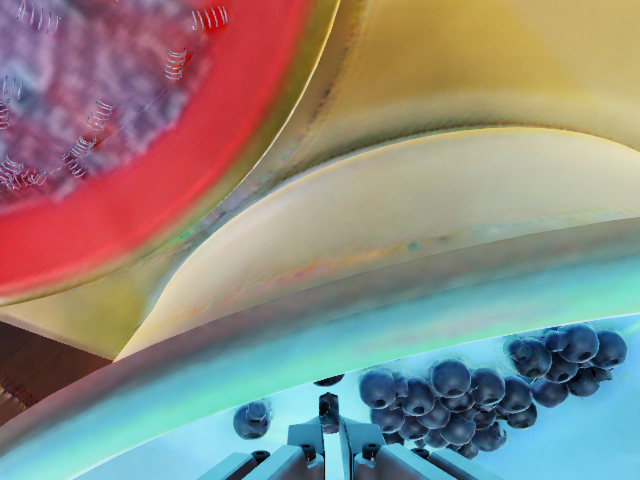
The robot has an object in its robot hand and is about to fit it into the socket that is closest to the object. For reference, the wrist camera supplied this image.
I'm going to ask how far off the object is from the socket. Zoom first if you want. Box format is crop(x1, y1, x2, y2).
crop(300, 340, 400, 440)
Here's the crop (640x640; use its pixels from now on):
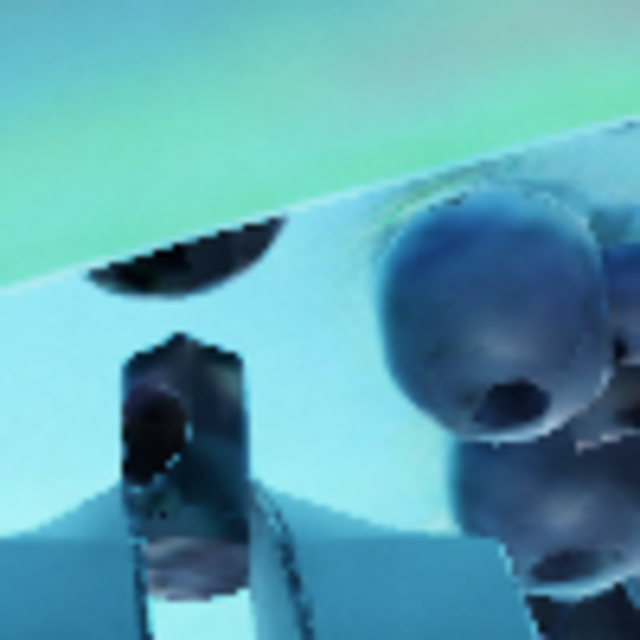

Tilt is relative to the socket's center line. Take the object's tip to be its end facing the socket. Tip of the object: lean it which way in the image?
Left

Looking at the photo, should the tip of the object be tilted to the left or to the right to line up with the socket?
To the left.

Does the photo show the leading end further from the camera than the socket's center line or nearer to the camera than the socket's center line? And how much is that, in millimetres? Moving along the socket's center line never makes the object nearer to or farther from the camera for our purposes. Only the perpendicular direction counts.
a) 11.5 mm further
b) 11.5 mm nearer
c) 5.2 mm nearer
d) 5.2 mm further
d

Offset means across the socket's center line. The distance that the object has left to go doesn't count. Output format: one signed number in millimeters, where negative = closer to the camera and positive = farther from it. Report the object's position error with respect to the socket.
5.2
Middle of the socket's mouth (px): x=174, y=256
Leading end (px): x=181, y=341
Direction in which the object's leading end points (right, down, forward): [-0.02, -0.73, 0.68]
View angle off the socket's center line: 62 deg
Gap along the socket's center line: 3.2 mm
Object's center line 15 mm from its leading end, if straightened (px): x=212, y=562
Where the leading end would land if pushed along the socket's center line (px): x=175, y=296
